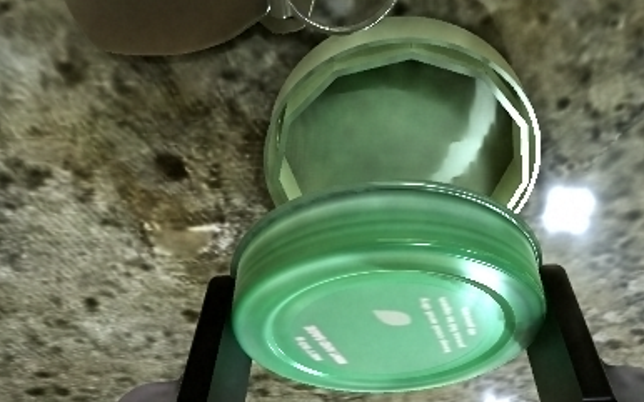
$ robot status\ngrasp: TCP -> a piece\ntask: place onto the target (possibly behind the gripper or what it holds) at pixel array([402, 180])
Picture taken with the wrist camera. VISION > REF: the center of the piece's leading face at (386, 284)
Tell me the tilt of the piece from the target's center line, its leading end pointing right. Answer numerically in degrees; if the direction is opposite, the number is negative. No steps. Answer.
-0.1
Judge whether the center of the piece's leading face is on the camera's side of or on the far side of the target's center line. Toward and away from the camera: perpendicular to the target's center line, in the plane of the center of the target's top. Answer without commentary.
Far side
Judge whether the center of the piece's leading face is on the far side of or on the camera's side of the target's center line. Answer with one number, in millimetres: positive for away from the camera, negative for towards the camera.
15
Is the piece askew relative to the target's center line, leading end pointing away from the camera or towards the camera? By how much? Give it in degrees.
Towards, 8.8°
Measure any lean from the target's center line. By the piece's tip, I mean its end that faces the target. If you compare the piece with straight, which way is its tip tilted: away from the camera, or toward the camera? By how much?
Toward the camera, 8.8 degrees
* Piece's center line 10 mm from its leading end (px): (388, 321)
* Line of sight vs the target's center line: 36.8°
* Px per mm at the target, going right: 4.1
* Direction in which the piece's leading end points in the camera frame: [-0.03, -0.83, 0.56]
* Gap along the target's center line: 21 mm
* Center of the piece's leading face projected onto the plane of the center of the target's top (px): (384, 227)
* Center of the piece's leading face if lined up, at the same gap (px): (407, 238)
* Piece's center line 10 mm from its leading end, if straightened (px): (387, 317)
